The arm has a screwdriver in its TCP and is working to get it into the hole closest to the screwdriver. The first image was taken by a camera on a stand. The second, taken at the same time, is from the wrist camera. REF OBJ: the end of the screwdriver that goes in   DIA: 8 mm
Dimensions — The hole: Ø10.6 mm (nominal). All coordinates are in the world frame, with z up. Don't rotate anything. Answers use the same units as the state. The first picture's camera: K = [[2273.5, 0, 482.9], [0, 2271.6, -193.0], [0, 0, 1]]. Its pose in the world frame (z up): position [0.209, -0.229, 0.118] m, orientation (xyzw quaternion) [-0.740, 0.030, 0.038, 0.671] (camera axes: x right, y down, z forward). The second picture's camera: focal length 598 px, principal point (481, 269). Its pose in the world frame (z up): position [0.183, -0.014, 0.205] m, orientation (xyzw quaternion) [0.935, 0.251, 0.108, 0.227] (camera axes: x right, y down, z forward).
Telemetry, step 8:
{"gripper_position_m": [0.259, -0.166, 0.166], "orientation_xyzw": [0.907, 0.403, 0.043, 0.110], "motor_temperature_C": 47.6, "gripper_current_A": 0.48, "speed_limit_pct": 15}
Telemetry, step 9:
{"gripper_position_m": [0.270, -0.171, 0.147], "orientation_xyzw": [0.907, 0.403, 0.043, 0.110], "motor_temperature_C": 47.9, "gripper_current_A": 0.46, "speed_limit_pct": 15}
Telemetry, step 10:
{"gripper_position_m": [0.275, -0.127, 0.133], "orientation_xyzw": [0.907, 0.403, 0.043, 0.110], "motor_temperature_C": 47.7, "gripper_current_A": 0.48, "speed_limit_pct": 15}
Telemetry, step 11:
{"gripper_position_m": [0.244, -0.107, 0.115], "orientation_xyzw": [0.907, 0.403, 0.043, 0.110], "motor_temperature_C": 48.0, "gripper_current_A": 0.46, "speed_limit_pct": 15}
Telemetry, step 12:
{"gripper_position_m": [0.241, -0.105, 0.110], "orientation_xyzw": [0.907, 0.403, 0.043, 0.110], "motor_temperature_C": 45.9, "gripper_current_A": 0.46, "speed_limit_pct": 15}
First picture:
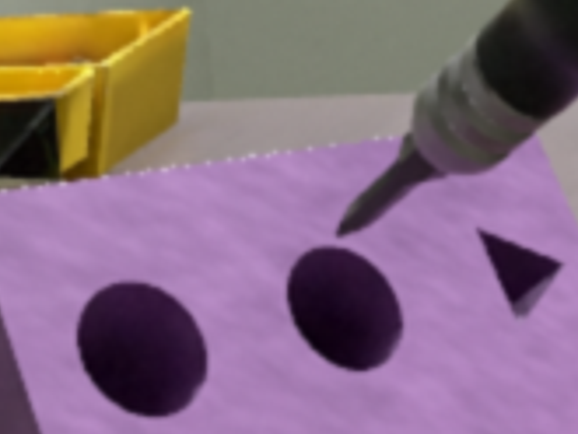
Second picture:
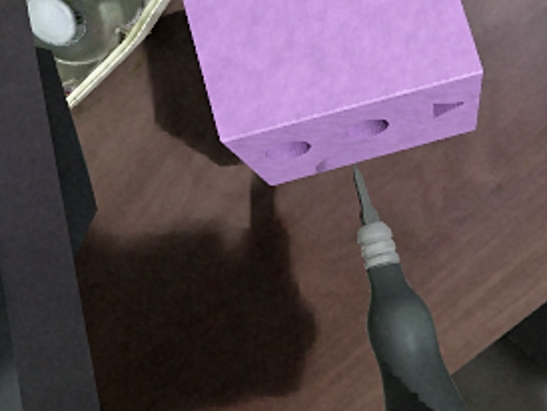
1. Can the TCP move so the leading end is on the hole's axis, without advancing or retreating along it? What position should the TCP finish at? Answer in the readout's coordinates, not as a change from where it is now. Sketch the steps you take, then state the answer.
Now at [0.241, -0.105, 0.110]
Move by [0.005, 0.002, -0.003]
x: 0.241 + 0.005 = 0.246
y: -0.105 + 0.002 = -0.103
z: 0.110 - 0.003 = 0.107
Answer: [0.246, -0.103, 0.107]
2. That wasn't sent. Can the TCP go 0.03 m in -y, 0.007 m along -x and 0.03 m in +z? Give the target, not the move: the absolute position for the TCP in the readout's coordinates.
[0.234, -0.135, 0.140]
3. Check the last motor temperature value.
45.9 C
